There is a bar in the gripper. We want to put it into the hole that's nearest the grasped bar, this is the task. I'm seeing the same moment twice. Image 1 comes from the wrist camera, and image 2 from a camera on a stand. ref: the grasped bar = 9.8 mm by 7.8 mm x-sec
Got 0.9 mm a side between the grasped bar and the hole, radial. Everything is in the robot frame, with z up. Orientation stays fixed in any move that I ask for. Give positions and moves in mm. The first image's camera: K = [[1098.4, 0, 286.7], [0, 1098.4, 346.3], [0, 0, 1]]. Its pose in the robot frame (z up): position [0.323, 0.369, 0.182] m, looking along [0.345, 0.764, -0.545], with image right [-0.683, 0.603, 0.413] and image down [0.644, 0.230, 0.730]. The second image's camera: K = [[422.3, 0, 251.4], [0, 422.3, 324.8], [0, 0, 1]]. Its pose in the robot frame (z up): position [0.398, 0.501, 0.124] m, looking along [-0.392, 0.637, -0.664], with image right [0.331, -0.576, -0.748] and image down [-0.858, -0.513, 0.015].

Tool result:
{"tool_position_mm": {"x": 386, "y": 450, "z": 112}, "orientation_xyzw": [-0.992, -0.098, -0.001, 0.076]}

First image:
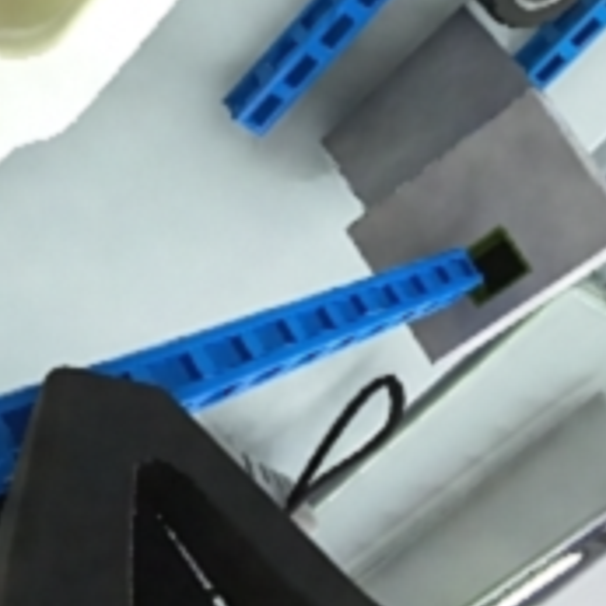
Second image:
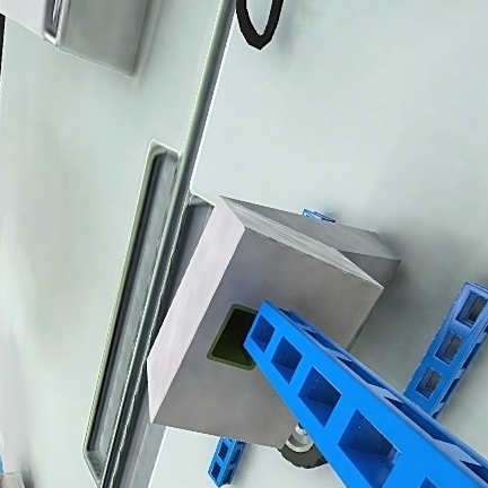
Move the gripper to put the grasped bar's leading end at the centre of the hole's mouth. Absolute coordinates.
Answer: {"x": 380, "y": 455, "z": 112}

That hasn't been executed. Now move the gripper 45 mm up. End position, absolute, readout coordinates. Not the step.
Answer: {"x": 386, "y": 450, "z": 157}
